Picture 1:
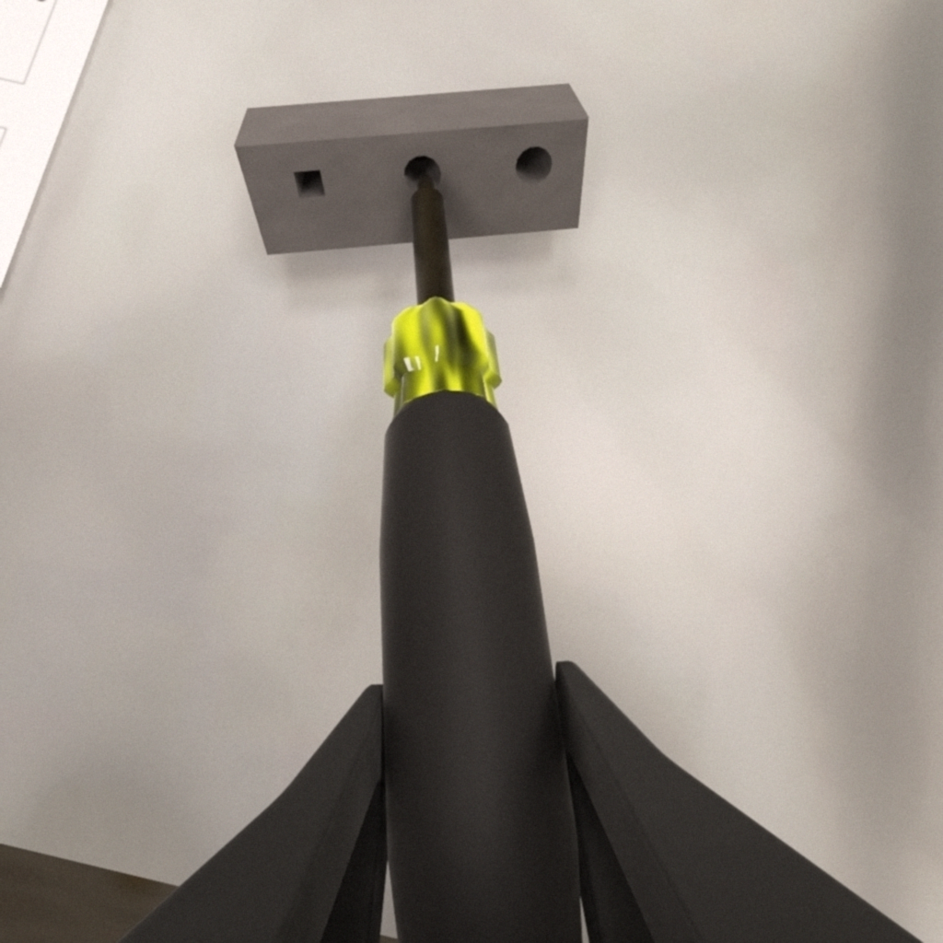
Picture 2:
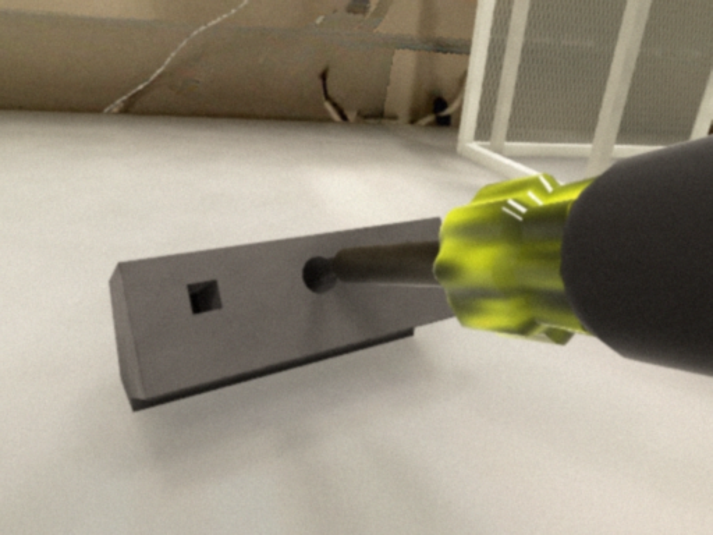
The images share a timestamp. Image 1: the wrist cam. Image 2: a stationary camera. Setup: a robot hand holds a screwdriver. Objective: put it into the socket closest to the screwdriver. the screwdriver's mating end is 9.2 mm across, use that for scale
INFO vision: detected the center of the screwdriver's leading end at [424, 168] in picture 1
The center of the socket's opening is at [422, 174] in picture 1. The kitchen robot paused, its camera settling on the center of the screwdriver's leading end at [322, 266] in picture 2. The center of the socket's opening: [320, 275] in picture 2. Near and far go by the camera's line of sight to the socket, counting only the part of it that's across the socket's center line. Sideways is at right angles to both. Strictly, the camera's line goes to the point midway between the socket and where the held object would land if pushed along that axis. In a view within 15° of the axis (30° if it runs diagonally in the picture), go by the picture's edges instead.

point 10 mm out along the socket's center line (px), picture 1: [424, 190]
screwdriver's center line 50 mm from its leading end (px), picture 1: [435, 294]
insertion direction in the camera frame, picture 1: [-0.10, -0.75, 0.66]
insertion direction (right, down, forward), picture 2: [-0.48, 0.19, 0.86]
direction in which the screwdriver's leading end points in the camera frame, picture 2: [-0.50, 0.01, 0.87]
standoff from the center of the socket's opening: 1 mm
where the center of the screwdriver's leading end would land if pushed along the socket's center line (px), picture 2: [320, 267]
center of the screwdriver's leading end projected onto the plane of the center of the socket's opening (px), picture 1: [424, 166]
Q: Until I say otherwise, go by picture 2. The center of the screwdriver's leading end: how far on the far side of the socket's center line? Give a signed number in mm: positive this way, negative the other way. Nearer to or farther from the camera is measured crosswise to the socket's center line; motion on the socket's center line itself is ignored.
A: 1
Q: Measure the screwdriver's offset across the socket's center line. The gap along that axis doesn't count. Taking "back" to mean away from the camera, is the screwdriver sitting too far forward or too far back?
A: too far back
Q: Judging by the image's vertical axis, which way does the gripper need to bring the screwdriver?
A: Down
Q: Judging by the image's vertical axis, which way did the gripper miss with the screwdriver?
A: Up
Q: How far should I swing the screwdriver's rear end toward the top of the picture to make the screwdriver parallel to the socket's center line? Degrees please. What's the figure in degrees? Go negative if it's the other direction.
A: 10
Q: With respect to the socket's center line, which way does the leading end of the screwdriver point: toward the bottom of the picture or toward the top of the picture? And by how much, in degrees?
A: up, 10°
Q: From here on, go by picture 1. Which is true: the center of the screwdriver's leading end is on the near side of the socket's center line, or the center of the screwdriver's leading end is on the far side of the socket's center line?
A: near side
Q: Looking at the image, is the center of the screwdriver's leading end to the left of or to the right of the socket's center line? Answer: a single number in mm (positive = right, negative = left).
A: 1
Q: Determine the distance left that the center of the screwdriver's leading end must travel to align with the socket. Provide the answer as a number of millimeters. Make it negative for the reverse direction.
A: 1
